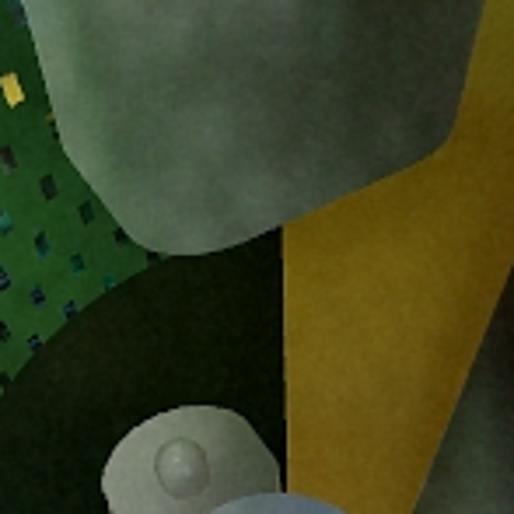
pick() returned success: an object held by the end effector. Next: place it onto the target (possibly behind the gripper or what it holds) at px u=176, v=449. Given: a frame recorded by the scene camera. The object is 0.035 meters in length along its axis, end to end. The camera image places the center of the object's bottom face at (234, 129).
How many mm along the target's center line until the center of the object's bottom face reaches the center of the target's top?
30.8 mm
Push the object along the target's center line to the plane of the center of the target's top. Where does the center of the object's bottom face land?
(262, 423)
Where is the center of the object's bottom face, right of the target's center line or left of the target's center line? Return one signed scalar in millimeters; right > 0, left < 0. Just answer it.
9.4
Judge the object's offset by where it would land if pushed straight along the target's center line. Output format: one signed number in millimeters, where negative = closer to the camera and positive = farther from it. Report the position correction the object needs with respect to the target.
-1.0
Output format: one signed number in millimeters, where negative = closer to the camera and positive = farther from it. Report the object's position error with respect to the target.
1.0
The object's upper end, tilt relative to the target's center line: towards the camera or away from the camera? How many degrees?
0°
